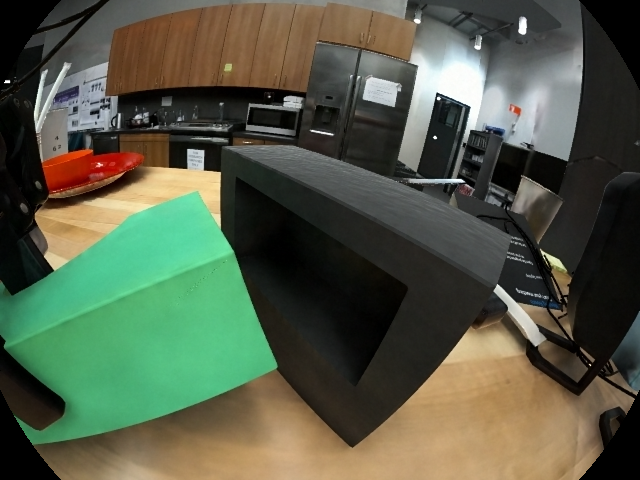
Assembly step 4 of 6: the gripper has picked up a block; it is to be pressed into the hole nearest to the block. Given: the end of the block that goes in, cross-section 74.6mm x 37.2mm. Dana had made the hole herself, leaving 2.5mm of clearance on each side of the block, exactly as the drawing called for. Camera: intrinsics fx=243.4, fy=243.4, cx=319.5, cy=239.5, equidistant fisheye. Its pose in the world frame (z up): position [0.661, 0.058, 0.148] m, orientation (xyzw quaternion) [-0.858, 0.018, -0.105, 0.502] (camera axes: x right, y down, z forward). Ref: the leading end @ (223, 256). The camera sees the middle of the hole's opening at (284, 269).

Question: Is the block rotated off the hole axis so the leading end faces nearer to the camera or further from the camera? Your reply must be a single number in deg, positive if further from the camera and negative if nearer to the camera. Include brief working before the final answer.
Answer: If it were straight, the block would be seen about 73° from end-on
It's seen about 87° from end-on
Its rear end leans 87 - 73 = 14° further from the camera, so its leading end points nearer to the camera
Final answer: -14

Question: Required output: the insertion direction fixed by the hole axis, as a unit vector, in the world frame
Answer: [0.83, 0.56, 0.00]

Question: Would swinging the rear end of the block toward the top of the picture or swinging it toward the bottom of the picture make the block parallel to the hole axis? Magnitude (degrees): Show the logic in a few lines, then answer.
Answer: Leading end at (223, 256)
50 mm back along its center line: (102, 306)
If it were straight, that would be at (85, 295)
The difference has a component of 13.1 px toward the bottom of the picture
At about 3.12 px/mm, that's 13.1 / 3.12 = 4.2 mm
Its rear end leans asin(4.2 / 50) = 5° that way, so its leading end points toward the top of the picture
Final answer: 5 degrees up

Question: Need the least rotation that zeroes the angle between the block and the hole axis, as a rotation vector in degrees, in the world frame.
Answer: [-7, 11, 8]

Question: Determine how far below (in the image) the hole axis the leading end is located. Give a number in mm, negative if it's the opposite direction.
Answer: -9.9

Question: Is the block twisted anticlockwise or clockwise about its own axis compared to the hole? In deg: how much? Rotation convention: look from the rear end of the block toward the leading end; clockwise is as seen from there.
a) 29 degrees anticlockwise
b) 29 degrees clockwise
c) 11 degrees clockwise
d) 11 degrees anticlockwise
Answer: d

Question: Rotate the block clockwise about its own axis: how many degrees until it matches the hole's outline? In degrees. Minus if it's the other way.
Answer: 11

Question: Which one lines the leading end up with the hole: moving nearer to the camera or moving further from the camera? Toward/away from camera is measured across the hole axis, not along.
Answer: nearer

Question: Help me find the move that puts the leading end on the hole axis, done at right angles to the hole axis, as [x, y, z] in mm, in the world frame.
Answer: [8.6, -12.8, -0.2]
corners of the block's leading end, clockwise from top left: (198, 189), (234, 250), (279, 368), (220, 259)
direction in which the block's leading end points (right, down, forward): [0.84, -0.34, 0.43]

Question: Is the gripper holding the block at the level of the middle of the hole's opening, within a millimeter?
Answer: no
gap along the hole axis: 15.0 mm
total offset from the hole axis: 15.4 mm
